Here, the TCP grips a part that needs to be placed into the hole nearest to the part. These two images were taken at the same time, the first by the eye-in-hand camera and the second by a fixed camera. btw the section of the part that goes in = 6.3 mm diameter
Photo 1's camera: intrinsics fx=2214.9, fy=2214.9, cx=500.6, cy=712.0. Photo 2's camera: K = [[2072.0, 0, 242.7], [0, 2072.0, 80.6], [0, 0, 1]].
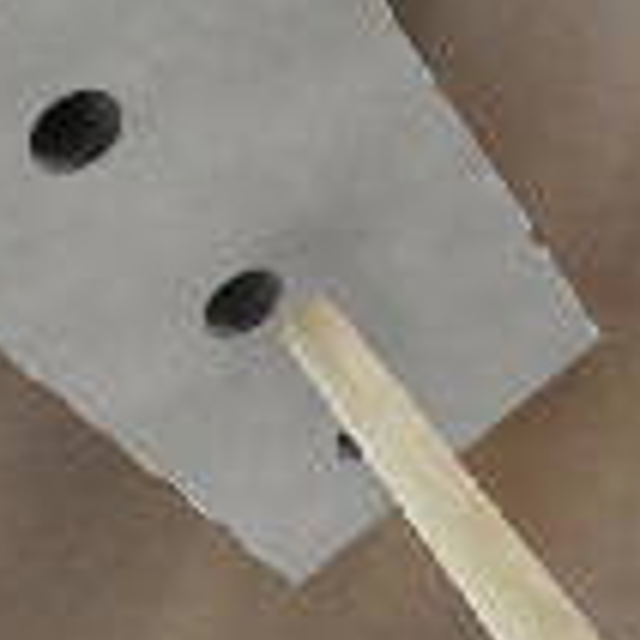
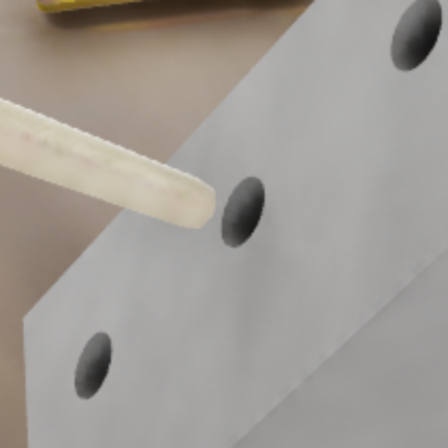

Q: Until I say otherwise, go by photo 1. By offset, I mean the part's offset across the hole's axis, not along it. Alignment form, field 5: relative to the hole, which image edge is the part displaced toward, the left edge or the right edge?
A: Right edge
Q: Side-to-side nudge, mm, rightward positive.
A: -3.8 mm
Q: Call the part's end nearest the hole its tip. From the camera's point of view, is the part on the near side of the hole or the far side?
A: The near side.
